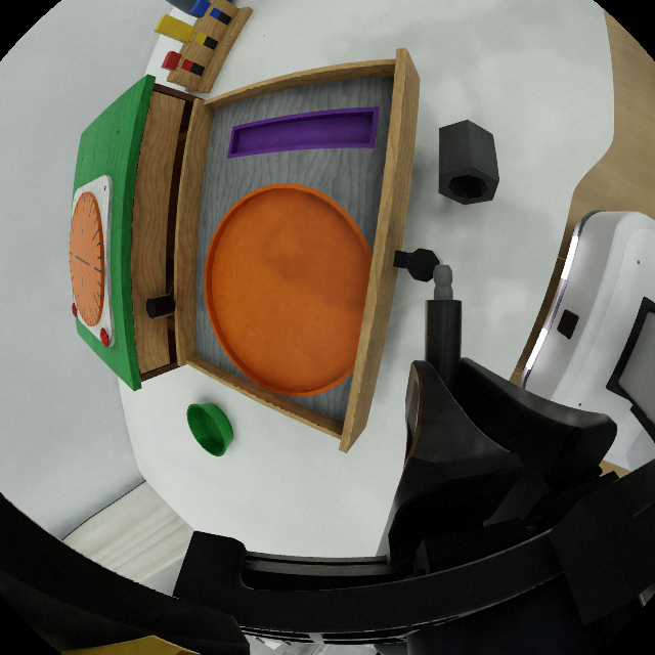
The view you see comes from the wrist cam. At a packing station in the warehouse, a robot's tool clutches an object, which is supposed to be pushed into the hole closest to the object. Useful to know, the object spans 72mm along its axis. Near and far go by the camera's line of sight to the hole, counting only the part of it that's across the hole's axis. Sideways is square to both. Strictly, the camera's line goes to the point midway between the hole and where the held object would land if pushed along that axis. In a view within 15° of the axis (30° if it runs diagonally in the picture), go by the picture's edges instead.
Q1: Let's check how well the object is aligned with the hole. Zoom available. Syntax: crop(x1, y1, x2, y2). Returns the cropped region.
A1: crop(260, 50, 630, 420)
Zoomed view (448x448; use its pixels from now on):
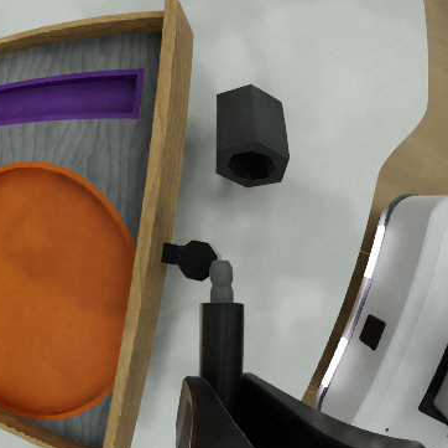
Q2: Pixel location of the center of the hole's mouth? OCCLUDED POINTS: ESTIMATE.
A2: (251, 166)
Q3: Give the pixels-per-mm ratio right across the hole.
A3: 2.5
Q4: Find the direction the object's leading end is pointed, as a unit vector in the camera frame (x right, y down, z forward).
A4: [0.00, -1.00, -0.05]
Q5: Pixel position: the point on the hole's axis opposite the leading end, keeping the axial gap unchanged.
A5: (250, 268)
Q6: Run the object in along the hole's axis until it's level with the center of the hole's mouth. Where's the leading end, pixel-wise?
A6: (224, 159)
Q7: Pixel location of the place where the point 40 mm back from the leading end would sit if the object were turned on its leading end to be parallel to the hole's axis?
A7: (206, 382)
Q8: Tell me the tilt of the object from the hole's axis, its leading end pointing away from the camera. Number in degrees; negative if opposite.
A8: -13
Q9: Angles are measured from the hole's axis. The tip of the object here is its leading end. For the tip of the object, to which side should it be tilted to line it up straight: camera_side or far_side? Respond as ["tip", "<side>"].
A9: ["tip", "far_side"]
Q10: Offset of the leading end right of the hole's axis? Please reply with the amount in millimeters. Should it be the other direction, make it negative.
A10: -10.4
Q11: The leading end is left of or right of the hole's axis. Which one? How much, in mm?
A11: left, 10.4 mm
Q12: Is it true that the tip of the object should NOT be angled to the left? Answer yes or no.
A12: yes
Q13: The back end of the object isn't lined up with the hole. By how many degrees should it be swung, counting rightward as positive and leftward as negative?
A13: -6°
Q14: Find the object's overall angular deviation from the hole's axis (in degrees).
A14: 14°
